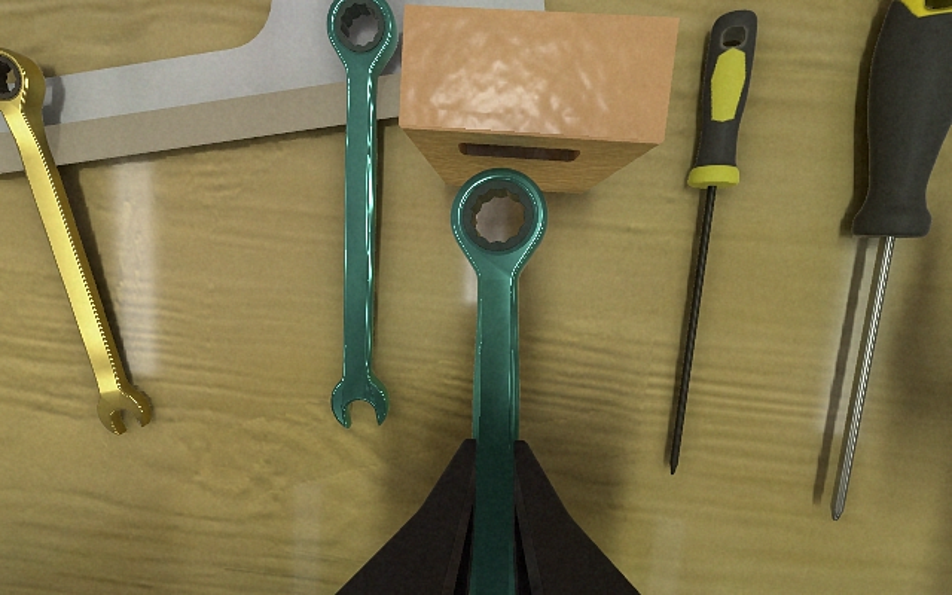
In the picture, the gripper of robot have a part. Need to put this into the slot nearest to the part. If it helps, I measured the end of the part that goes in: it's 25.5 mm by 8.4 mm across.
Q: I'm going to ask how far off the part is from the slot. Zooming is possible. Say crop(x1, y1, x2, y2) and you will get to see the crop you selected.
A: crop(280, 0, 710, 430)
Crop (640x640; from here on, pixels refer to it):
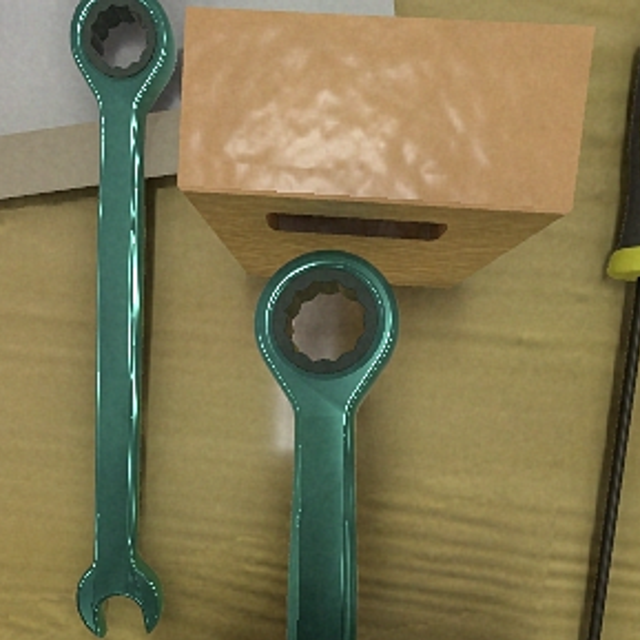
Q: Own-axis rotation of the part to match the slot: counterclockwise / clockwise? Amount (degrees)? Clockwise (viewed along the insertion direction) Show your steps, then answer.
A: Across its leading end, its midline runs from [294, 255] to [362, 252]
Matched to the slot, that would run from [294, 254] to [361, 254]
So it's rolled about 7° counterclockwise
Final answer: 7° clockwise
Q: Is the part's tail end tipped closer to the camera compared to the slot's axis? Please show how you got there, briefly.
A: If it were straight, the part would be seen about 80° from end-on
It's seen about 71° from end-on
Its tail end leans 80 - 71 = 9° closer to the camera, so its leading end points farther from the camera
Final answer: Yes
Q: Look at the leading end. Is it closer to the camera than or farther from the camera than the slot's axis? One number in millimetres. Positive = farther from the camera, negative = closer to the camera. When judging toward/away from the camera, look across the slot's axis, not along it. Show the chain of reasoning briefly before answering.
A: Leading end at [328, 254], slot at [355, 227]
Gap along the axis ≈ 4.1 mm
Pushed straight in, it lands at [329, 230]
Its miss has a component of 4.6 px farther from the camera
Scale that way ≈ 1.34 px/mm
Offset = 4.6 / 1.34 = 3.4 mm
Final answer: 3.4
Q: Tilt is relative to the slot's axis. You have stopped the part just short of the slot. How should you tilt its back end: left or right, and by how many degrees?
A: Left, 4°
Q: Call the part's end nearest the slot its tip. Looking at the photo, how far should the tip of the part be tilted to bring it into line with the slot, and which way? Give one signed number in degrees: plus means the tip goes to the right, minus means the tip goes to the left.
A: 4°
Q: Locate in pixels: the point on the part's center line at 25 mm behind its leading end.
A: [325, 394]
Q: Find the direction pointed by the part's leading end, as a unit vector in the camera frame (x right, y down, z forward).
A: [0.02, -1.00, 0.02]
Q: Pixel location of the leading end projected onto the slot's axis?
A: [353, 251]
